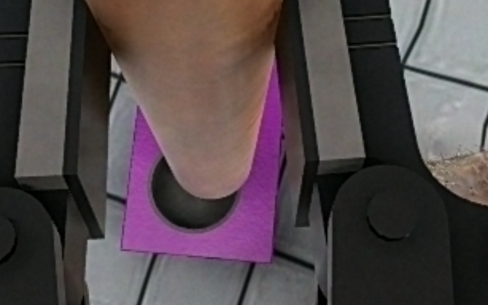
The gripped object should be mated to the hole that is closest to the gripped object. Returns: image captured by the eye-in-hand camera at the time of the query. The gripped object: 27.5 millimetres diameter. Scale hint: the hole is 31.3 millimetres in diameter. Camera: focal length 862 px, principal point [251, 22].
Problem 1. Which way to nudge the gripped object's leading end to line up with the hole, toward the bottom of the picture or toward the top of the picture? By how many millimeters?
down, 7.9 mm

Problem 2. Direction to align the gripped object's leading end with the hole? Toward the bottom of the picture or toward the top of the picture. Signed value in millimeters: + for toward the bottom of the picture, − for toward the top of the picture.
7.9

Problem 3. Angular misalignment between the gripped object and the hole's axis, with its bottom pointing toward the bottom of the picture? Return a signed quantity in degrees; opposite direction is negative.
3
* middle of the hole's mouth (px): [194, 185]
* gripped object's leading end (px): [211, 158]
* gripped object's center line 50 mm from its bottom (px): [208, 134]
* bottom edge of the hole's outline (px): [193, 229]
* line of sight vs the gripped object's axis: 8°
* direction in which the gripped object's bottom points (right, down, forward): [-0.03, 0.29, 0.96]
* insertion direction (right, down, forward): [-0.03, 0.23, 0.97]
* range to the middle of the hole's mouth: 32.0 cm

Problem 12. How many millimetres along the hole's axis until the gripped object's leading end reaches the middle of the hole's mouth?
Hard to tell when looking along the axis: probably 16 to 50 mm. A look from the side would settle it.
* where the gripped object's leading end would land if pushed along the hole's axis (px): [212, 163]
